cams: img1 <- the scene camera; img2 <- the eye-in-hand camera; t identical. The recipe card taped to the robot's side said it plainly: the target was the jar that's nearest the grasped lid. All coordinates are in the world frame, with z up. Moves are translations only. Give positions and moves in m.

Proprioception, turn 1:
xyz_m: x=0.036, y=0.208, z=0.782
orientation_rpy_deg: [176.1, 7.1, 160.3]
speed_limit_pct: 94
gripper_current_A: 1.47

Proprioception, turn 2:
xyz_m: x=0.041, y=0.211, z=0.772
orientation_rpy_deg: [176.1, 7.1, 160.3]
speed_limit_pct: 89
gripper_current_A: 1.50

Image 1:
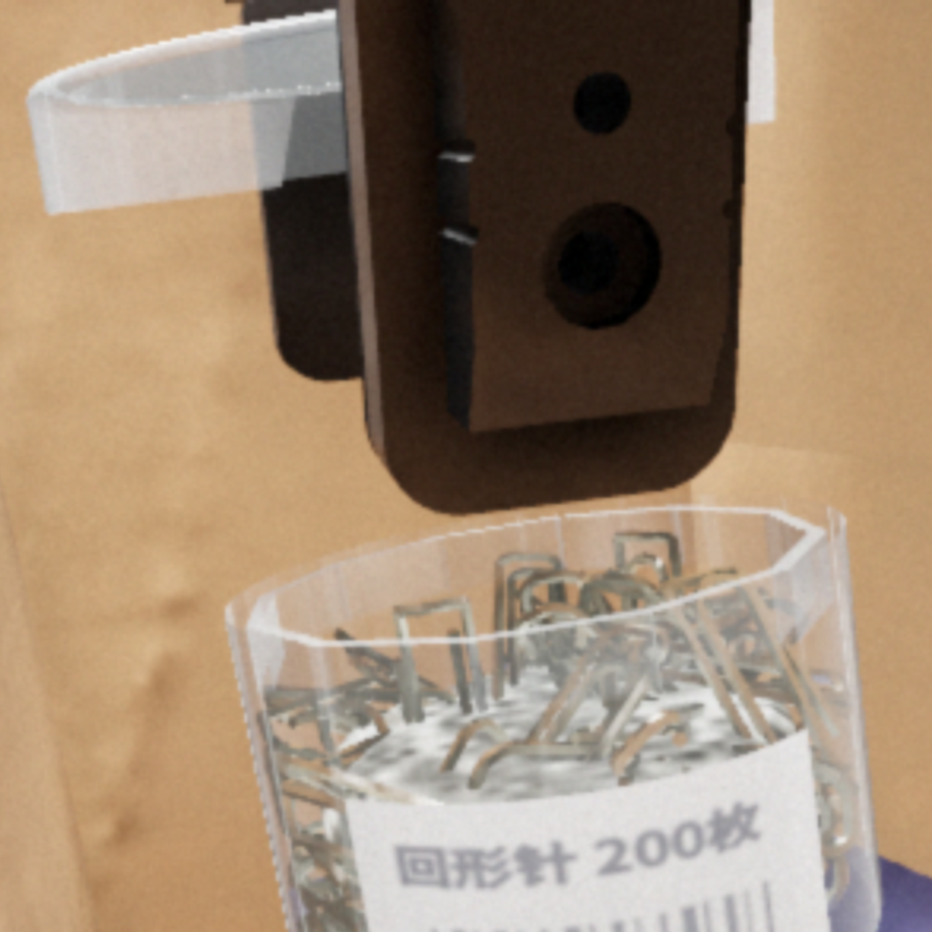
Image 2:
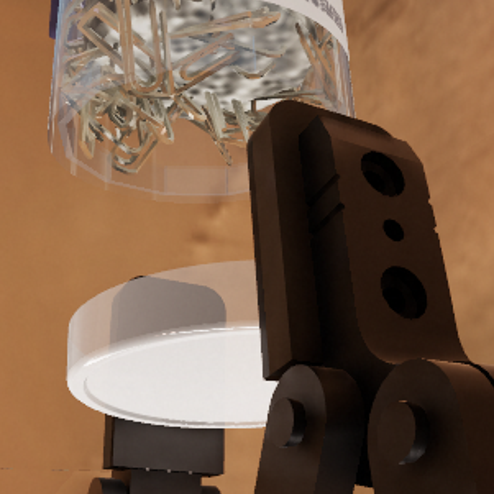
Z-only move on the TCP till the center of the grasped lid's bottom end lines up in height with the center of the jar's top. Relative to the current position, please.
x=0.000, y=0.000, z=-0.035
